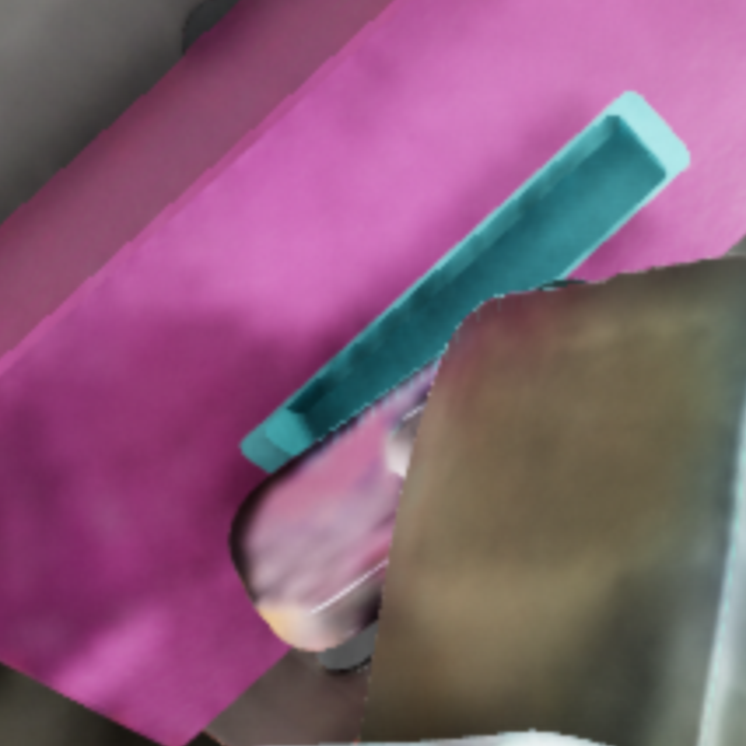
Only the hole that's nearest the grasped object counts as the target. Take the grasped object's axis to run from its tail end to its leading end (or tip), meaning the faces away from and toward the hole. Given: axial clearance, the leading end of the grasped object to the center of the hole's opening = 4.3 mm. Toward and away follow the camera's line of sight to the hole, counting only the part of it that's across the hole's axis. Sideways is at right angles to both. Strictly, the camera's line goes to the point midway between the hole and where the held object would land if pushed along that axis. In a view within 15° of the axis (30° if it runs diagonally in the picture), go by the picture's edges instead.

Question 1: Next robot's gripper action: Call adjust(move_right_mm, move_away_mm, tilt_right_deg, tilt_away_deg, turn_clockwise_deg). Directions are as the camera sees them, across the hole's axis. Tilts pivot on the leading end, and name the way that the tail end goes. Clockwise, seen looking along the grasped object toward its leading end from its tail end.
adjust(6.6, -0.5, -3, 2, -12)
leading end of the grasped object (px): (407, 401)
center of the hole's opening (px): (469, 300)
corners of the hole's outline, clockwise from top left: (259, 432), (614, 108), (672, 173), (331, 483)
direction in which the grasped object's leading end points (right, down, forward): [-0.44, -0.40, 0.81]
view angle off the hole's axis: 42°
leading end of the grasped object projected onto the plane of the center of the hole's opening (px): (384, 360)
